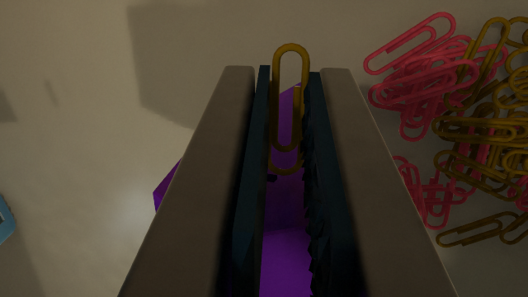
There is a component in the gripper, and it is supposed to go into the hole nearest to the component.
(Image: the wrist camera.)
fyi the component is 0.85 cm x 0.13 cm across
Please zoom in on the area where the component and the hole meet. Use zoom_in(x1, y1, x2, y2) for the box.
zoom_in(200, 50, 390, 240)
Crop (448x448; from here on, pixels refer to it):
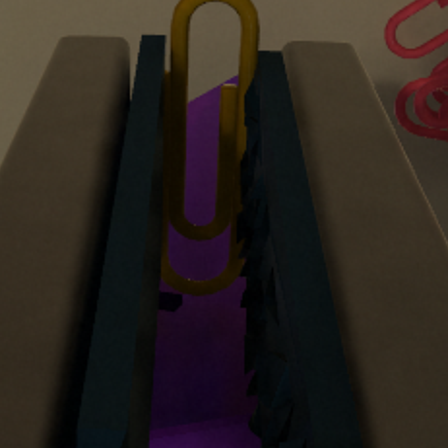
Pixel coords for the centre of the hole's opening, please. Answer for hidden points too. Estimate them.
[130, 295]
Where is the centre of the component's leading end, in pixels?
[196, 295]
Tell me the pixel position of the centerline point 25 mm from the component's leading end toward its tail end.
[205, 37]
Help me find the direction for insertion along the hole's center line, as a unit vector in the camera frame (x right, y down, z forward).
[0.00, 0.86, 0.50]
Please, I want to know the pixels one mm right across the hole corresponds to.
10.5
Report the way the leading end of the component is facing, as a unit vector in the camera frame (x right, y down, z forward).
[-0.01, 0.85, 0.52]
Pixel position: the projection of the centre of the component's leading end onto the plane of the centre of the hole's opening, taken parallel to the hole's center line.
[196, 312]
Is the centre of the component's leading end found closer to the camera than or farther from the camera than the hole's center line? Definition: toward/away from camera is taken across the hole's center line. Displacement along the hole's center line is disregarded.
closer
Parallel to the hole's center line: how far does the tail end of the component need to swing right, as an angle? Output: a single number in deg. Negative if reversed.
-1
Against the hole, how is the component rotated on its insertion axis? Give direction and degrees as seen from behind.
Anticlockwise 11°
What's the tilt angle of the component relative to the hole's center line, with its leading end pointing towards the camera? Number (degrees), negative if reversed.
-1
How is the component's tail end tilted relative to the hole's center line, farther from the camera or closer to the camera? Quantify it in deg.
closer, 1 degree
